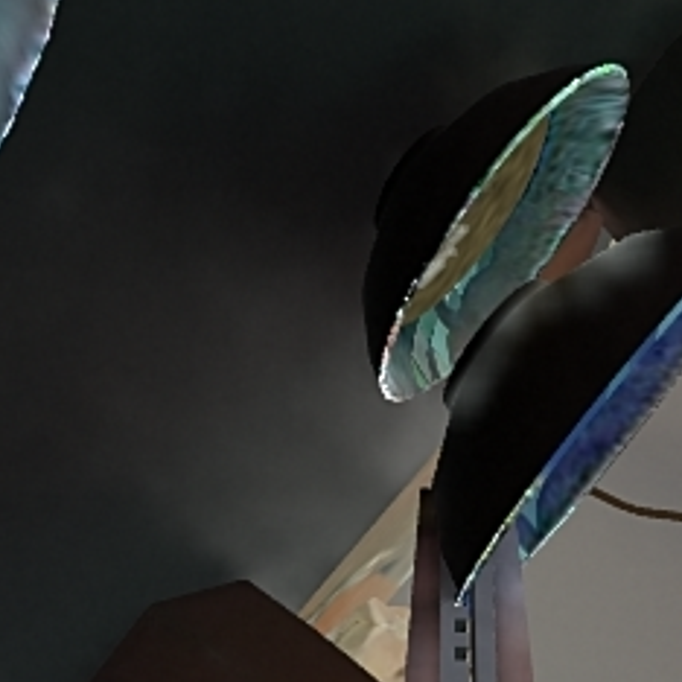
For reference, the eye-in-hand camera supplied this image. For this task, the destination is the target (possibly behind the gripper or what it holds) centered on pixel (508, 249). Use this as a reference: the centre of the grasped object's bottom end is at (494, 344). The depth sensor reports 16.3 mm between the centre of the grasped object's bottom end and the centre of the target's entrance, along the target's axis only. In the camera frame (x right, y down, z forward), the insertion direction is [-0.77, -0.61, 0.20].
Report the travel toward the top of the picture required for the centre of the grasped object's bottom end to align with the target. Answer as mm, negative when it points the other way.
+16.8
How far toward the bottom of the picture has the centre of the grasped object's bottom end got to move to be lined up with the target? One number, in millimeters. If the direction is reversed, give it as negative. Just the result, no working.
-16.8
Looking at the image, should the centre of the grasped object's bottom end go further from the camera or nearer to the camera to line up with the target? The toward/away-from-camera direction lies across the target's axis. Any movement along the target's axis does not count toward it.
further
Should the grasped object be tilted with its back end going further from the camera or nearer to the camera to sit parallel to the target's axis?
further
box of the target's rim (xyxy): [388, 78, 623, 395]
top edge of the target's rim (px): (623, 91)
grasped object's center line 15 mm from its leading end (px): (558, 393)
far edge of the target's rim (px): (534, 277)
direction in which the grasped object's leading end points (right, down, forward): [-0.75, -0.61, 0.27]
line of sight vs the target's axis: 76°
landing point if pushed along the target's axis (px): (427, 293)
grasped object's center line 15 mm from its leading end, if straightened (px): (559, 393)
